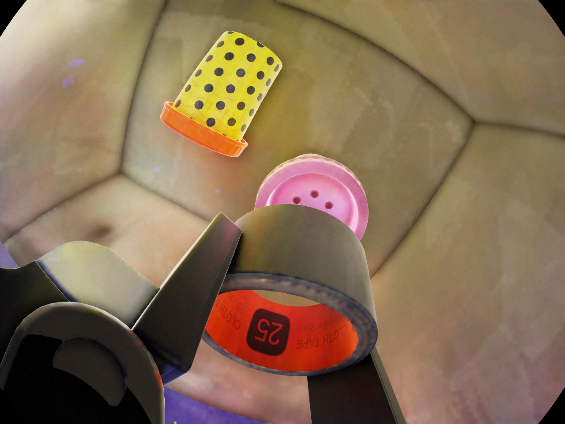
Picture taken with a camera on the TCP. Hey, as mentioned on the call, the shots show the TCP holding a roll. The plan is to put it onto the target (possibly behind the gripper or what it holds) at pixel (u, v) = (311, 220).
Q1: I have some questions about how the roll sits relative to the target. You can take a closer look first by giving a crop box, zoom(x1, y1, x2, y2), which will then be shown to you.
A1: zoom(160, 80, 470, 390)
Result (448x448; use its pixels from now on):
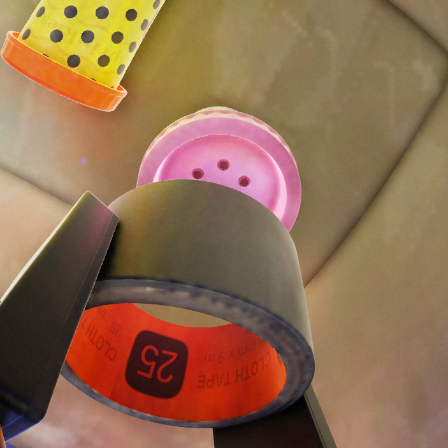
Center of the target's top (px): (218, 202)
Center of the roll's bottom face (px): (190, 273)
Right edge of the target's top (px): (301, 206)
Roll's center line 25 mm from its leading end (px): (169, 373)
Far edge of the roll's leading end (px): (188, 336)
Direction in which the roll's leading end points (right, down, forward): [0.17, -0.47, 0.87]
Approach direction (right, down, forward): [0.11, -0.41, 0.90]
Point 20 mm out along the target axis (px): (219, 239)
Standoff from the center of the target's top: 30.8 mm
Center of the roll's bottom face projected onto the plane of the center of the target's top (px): (198, 207)
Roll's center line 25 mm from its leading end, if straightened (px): (178, 369)

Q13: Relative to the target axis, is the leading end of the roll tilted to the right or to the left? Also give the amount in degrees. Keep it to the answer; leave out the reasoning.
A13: Right, 3°

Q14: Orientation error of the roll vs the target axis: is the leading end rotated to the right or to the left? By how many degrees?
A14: Right, 3°

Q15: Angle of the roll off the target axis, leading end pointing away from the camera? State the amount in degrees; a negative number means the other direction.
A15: -4

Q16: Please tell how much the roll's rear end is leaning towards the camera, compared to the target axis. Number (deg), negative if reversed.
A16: -4

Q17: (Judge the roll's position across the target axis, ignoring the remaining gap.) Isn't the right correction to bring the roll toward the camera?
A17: Yes

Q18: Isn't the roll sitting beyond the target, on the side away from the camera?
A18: Yes
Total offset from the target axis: 6.3 mm
